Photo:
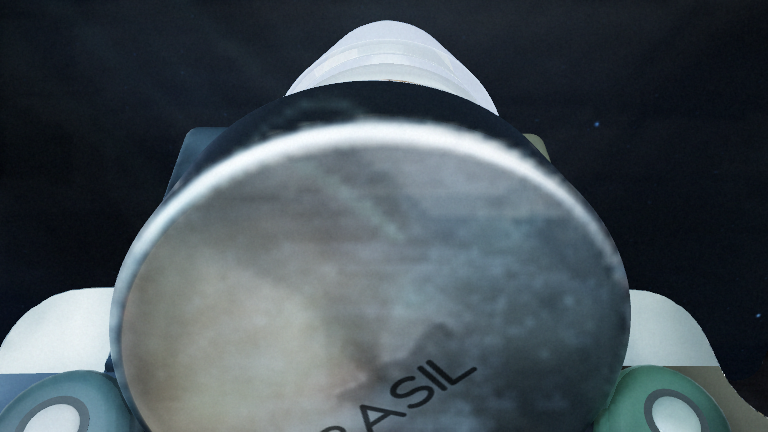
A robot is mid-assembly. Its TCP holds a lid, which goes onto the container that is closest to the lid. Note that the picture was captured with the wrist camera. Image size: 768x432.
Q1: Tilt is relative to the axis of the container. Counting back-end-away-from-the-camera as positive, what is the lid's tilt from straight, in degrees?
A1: 3 degrees
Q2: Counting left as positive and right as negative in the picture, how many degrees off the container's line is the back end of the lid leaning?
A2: -3°
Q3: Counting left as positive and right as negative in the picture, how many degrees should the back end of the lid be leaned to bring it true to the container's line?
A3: 3°
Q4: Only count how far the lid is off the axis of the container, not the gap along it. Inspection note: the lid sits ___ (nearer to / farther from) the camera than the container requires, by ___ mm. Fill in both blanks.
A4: Farther from, 0.7 mm
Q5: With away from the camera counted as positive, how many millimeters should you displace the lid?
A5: -0.7 mm
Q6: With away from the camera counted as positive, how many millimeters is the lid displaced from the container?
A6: 0.7 mm
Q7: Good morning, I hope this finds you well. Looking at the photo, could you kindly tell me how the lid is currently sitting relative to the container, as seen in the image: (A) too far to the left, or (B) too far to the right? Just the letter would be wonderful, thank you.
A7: A
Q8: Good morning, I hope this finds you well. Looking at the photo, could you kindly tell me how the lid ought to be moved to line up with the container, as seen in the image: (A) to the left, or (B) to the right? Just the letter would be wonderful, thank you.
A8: B
